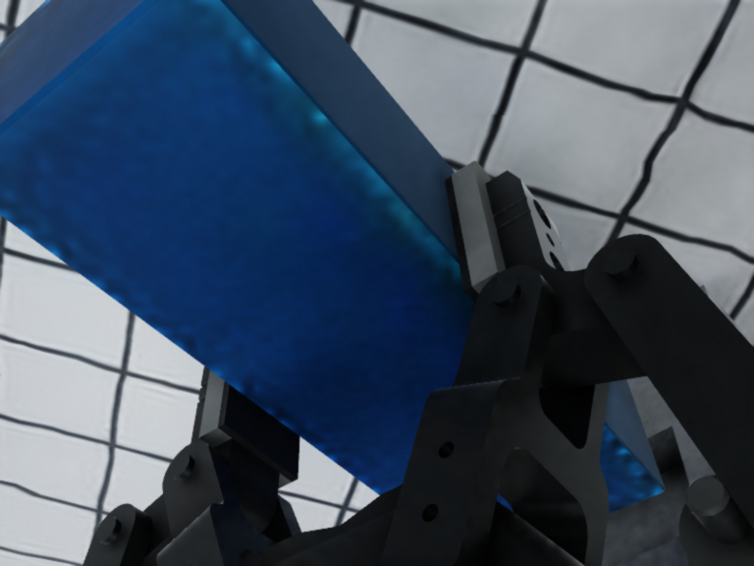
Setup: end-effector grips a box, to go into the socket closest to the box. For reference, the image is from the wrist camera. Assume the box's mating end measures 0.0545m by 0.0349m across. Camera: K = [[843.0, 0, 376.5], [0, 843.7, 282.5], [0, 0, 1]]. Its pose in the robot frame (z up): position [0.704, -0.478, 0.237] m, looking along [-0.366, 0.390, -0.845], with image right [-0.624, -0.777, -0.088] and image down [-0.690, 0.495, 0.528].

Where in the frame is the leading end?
(552, 474)
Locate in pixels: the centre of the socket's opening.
(596, 517)
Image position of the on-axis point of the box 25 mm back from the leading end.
(504, 430)
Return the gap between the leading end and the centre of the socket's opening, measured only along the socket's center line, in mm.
20.0 mm
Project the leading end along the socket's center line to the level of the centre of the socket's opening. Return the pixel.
(596, 517)
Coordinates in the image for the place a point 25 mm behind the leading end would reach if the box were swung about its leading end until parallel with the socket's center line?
(492, 417)
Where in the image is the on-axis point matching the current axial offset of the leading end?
(551, 474)
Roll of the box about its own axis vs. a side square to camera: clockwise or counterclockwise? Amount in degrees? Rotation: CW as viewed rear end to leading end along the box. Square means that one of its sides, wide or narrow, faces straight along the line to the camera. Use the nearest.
Clockwise, 29°
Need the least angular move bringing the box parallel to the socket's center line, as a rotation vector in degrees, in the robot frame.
[-1, 14, 7]
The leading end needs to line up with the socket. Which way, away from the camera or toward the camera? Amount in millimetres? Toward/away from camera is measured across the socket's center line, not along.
Away, 0.2 mm
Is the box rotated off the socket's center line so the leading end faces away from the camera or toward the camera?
Away
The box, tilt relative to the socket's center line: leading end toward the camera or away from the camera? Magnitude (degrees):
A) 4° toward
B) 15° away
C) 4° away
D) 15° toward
B
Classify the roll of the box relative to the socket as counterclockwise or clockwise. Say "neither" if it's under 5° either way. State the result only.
neither
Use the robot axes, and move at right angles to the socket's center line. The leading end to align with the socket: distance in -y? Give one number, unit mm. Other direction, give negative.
-0.2
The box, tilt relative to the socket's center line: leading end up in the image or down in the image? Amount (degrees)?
0°
